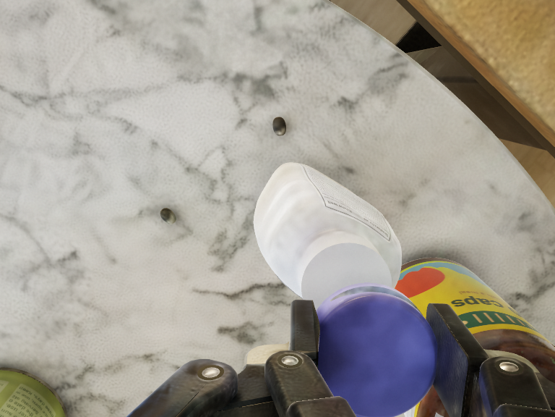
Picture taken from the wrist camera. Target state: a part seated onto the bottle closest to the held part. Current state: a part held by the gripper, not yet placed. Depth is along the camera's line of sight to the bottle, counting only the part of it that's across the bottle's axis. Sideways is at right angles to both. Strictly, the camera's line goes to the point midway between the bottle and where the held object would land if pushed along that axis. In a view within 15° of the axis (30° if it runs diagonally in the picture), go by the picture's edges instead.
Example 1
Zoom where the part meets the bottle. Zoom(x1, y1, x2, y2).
zoom(240, 157, 500, 417)
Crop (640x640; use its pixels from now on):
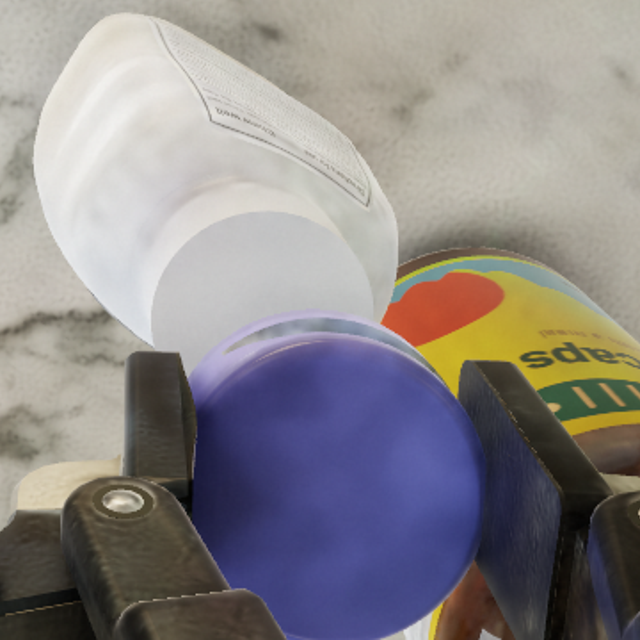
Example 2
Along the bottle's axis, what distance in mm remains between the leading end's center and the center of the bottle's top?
31.1 mm
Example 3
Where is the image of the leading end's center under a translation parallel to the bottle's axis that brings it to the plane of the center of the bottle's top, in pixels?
(273, 357)
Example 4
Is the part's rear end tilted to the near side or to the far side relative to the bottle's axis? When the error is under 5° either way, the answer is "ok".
Near side
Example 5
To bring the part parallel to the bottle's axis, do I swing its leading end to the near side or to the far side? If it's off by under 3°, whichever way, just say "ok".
Near side
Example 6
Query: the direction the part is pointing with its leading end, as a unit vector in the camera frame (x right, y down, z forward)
[0.01, -0.12, 0.99]
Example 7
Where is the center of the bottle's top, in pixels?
(262, 319)
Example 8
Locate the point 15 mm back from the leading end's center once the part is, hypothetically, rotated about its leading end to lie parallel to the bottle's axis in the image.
(337, 515)
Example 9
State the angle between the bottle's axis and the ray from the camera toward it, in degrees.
24°
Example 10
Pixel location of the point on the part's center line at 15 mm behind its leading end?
(333, 502)
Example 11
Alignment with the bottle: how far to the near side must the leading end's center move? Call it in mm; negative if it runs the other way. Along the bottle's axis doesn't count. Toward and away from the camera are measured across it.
6.5
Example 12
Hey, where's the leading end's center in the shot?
(313, 454)
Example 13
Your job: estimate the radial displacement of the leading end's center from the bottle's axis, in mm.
6.6 mm
